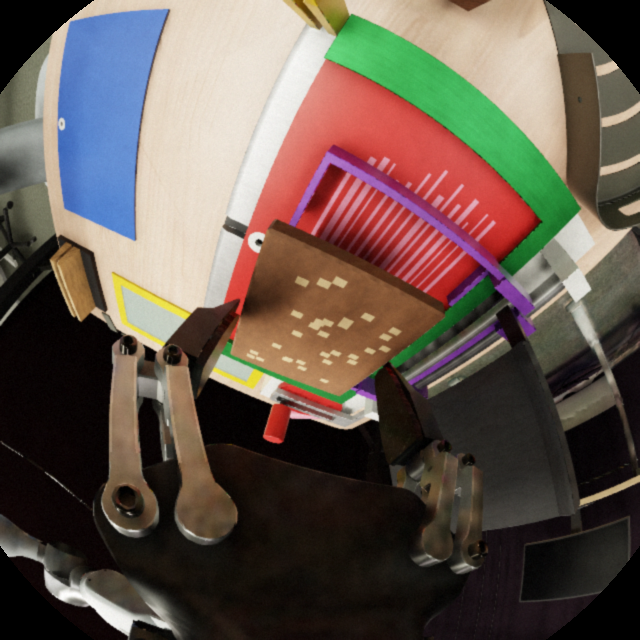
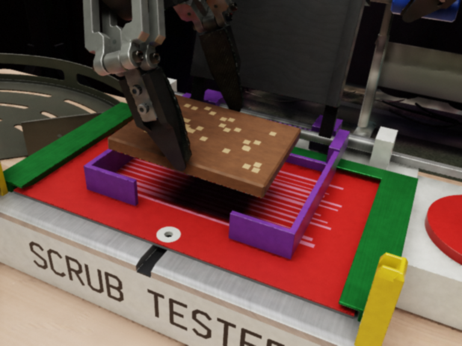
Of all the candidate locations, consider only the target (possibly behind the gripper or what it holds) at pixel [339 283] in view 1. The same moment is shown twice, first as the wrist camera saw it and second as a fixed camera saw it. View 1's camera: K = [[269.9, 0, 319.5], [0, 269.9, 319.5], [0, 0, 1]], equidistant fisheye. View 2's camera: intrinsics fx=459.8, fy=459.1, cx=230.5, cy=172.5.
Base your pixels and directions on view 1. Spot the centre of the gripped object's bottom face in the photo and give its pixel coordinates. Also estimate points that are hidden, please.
[318, 327]

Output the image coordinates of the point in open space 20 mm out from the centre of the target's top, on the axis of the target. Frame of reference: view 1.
[335, 304]

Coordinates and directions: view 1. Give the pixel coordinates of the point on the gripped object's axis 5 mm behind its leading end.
[317, 334]

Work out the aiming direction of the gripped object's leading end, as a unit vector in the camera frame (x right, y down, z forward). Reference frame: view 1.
[0.19, -0.75, 0.63]

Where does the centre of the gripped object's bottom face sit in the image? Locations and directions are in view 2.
[209, 144]

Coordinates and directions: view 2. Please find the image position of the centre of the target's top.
[209, 189]

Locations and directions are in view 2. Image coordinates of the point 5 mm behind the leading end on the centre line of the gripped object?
[209, 137]

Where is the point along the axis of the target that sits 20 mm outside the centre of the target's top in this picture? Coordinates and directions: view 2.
[210, 165]

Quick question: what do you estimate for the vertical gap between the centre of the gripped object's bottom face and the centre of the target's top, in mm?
39.9

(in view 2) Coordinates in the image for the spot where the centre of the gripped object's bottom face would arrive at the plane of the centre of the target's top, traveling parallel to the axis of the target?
[207, 193]

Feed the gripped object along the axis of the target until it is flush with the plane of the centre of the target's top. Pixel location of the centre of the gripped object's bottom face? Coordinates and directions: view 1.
[330, 280]

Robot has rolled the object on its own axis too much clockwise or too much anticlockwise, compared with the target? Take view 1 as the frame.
anticlockwise

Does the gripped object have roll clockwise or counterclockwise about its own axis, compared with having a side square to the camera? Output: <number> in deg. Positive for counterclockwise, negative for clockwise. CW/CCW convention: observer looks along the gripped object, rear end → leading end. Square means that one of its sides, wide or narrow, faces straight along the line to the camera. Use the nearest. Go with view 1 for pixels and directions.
-14

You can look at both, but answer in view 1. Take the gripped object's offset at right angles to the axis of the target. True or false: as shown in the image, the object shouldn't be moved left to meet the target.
True

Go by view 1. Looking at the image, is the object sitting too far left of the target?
Yes

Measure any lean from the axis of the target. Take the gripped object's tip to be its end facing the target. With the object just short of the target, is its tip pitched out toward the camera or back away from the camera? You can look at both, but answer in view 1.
Out toward the camera

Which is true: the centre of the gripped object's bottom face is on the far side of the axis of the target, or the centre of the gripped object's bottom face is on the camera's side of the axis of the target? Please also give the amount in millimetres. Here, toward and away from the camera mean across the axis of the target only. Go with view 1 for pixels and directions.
0.3 mm to the camera's side

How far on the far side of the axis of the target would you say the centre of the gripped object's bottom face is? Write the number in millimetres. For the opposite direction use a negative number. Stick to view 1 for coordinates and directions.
-0.3
